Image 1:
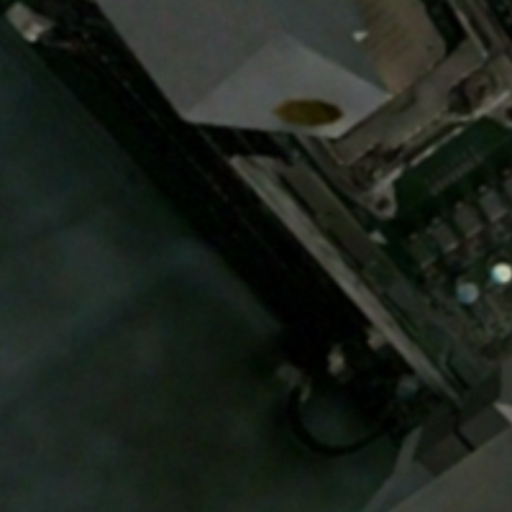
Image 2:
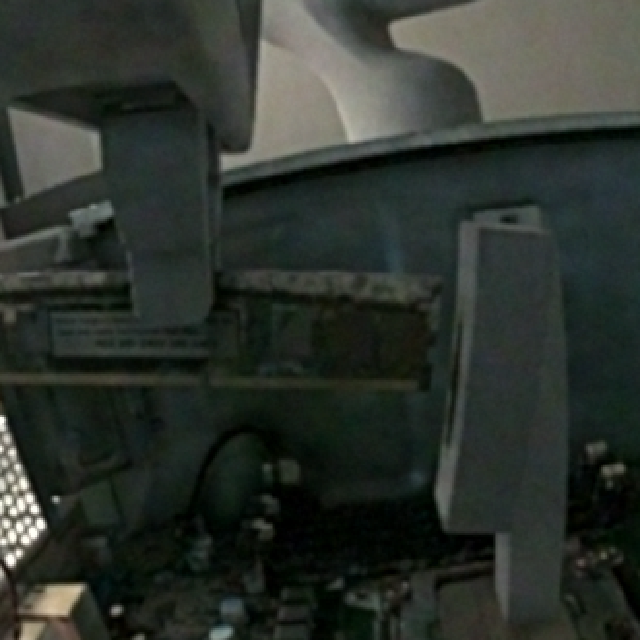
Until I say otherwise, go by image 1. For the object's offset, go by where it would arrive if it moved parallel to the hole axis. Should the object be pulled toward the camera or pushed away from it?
pushed
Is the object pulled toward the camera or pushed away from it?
pulled
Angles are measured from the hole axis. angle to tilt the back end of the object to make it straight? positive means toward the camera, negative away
-4.0°
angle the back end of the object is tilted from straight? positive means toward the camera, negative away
+4.0°
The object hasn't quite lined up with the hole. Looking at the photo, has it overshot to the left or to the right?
It has overshot to the left.
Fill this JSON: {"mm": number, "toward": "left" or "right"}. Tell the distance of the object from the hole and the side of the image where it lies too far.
{"mm": 12.5, "toward": "left"}
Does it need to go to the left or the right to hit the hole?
right
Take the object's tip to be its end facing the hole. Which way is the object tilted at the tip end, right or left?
Left
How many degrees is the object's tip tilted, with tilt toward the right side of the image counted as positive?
-6.3°
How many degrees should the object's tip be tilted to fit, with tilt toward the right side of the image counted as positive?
6.3°
